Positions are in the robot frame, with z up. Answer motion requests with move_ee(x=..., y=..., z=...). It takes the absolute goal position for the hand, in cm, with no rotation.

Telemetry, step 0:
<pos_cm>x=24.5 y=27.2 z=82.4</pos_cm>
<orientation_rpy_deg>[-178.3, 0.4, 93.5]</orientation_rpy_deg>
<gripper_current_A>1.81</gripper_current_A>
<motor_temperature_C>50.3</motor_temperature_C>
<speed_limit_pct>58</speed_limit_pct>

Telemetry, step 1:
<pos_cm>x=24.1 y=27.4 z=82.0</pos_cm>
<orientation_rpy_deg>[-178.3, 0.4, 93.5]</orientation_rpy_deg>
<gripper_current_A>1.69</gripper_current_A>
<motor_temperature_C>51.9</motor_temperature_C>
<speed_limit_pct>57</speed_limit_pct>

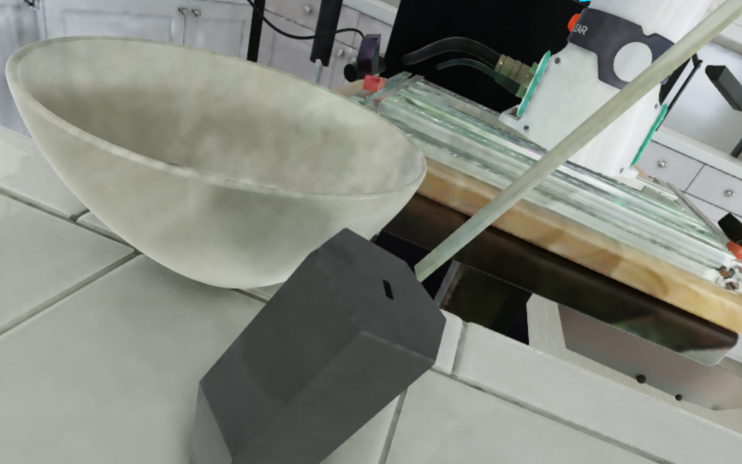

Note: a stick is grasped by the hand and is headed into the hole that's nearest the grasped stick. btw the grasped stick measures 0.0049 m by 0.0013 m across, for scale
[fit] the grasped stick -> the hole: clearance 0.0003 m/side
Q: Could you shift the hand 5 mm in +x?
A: move_ee(x=24.6, y=27.4, z=82.0)
